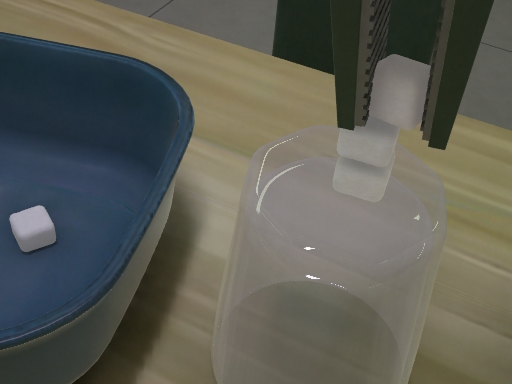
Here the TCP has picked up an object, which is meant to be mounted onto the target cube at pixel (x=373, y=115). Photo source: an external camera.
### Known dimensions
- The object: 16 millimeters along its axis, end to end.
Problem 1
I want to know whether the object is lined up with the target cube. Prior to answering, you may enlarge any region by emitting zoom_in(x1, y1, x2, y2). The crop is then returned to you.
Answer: zoom_in(290, 20, 490, 220)
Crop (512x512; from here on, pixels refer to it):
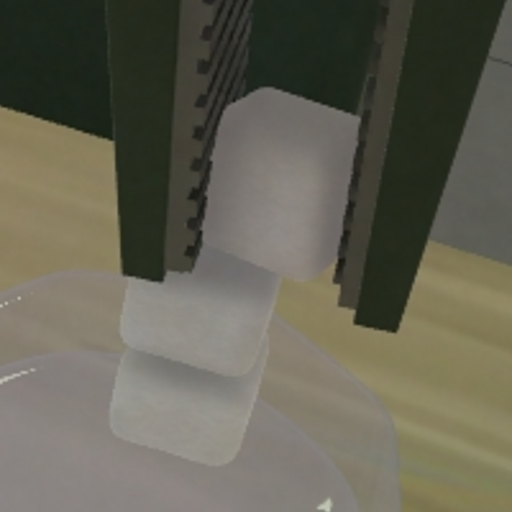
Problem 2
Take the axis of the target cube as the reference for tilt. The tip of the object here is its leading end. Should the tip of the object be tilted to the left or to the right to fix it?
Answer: The tip should be tilted to the left.
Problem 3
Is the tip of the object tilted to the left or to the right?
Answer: The tip is tilted to the right.
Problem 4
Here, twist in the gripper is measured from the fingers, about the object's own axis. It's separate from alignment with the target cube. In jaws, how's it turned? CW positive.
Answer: +19.1°
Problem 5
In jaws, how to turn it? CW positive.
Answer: -19.1°
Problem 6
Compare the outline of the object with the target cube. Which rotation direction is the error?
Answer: Clockwise
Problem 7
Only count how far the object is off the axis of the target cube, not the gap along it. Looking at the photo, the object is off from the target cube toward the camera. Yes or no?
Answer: Yes
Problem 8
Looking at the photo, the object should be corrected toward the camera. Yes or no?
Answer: No
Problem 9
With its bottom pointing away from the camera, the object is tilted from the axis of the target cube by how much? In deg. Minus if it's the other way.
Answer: -4.6
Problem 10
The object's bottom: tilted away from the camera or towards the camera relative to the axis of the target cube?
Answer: towards
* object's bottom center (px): x=273, y=247
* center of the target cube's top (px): x=214, y=244
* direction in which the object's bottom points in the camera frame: [-0.02, 0.79, 0.61]
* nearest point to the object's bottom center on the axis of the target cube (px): x=217, y=230
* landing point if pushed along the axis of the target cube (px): x=269, y=260
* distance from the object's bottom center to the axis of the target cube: 6.5 mm
